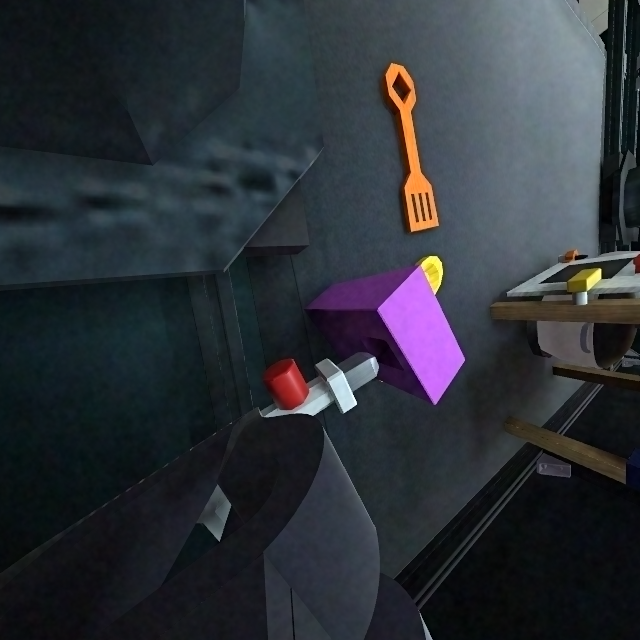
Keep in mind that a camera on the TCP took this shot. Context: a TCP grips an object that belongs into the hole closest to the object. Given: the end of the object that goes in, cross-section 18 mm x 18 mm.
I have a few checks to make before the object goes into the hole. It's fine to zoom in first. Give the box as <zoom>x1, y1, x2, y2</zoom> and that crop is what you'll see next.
<zoom>240, 300, 450, 510</zoom>
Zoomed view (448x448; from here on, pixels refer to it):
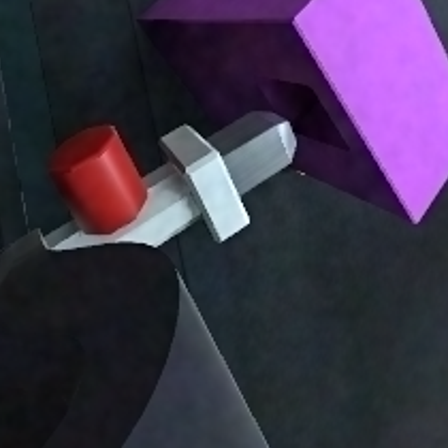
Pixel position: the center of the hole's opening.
(298, 111)
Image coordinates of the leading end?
(285, 127)
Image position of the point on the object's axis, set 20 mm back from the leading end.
(209, 174)
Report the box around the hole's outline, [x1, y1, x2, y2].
[250, 74, 352, 152]
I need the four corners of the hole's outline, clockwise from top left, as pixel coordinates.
(250, 74), (310, 85), (352, 152), (288, 131)
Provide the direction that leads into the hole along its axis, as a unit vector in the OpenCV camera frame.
[0.70, -0.64, 0.31]
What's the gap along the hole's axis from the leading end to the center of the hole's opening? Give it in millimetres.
6 mm
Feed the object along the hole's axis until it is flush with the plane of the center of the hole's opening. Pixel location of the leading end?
(301, 108)
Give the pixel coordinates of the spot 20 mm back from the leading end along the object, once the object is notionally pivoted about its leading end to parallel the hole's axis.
(225, 195)
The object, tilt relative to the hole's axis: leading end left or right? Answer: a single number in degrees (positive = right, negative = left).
15
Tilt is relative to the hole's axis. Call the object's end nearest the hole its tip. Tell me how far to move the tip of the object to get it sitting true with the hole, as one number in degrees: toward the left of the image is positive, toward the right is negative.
15°
